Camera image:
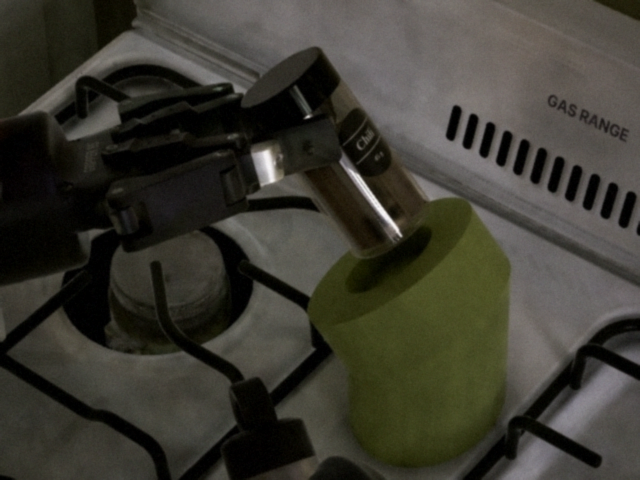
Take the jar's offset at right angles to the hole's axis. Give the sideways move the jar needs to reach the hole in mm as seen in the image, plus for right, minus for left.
-9.8 mm
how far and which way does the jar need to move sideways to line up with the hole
9.8 mm left
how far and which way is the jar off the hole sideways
9.8 mm right
